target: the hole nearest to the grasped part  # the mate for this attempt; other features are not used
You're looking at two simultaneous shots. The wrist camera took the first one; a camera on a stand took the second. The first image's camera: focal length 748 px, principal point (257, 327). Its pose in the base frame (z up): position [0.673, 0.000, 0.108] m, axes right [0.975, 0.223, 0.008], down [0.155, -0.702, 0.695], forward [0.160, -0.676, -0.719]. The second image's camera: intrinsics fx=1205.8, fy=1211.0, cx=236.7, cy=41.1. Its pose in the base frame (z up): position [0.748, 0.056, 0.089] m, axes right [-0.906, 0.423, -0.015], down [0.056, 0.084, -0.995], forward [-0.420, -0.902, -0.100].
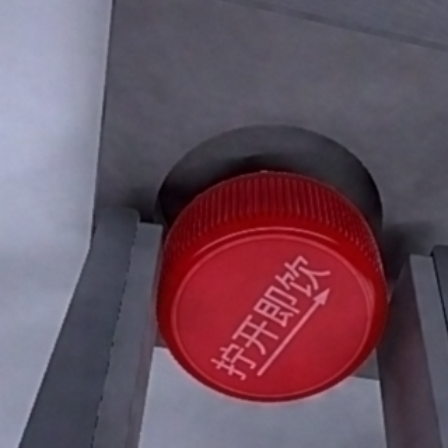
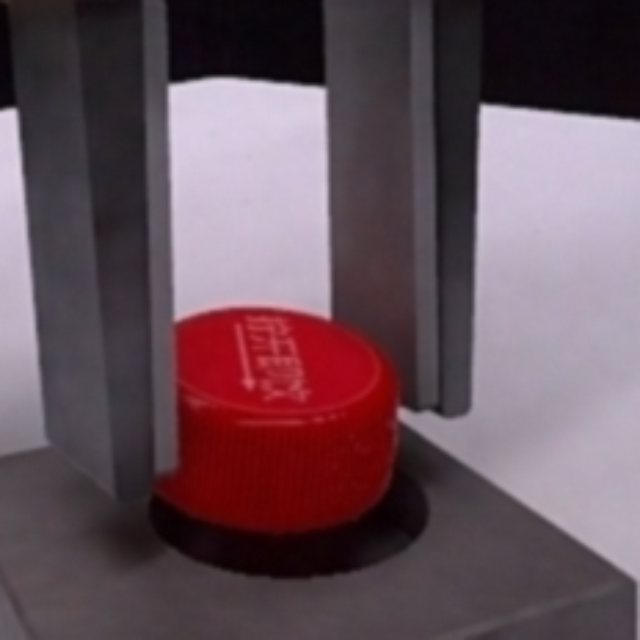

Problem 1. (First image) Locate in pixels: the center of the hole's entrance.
(268, 227)
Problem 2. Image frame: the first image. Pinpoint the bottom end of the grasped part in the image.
(269, 270)
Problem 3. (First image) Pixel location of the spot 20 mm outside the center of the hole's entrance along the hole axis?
(271, 328)
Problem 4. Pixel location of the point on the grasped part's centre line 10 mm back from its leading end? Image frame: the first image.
(271, 310)
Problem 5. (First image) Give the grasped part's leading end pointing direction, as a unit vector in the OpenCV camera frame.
[-0.01, -0.58, 0.81]
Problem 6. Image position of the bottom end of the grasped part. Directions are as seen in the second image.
(262, 456)
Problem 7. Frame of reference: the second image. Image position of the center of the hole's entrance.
(288, 502)
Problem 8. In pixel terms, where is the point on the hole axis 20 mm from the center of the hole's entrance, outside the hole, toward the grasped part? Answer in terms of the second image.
(286, 330)
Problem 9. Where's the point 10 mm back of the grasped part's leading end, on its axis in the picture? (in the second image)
(268, 377)
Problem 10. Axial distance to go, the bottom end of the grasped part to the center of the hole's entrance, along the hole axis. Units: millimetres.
3.9 mm
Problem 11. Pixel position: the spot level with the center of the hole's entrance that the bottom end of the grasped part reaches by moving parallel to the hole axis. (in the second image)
(262, 488)
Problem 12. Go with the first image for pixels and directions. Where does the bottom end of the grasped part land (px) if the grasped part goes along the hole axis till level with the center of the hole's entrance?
(268, 252)
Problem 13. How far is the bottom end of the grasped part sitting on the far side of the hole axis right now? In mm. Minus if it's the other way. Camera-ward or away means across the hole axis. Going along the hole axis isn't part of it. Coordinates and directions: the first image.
4.4
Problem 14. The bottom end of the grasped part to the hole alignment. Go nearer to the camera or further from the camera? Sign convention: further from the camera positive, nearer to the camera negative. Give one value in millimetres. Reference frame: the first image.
-4.4
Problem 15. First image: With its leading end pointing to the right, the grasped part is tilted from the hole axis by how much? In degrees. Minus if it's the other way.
-1
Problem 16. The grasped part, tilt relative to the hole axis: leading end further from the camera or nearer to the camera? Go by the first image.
Further
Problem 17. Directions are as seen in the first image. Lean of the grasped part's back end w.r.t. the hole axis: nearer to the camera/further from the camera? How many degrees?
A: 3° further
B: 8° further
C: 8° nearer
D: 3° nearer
C
